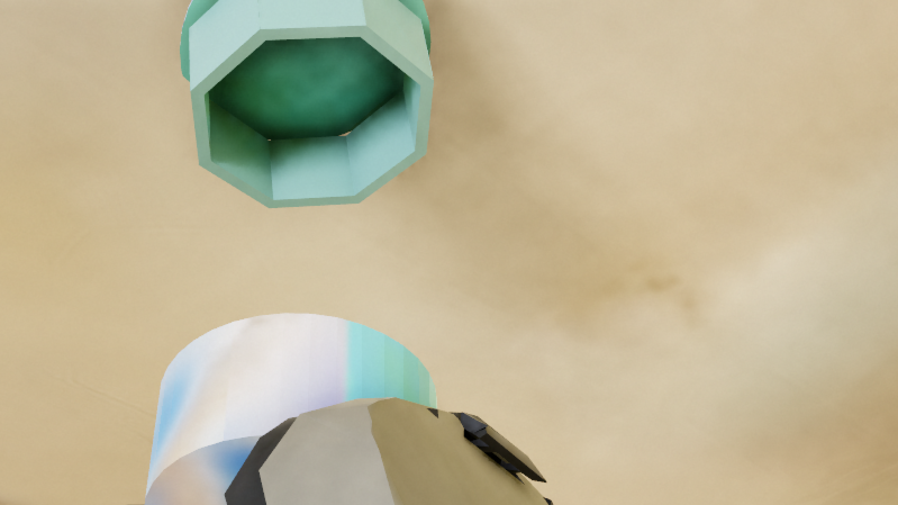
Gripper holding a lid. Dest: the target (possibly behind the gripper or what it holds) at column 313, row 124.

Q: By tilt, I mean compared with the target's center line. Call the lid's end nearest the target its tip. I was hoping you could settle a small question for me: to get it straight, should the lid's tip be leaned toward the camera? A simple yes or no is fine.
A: No
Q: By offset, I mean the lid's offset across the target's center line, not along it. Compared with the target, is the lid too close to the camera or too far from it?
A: Too far
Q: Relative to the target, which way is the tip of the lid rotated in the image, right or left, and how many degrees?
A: Right, 5 degrees
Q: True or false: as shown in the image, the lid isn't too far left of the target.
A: False
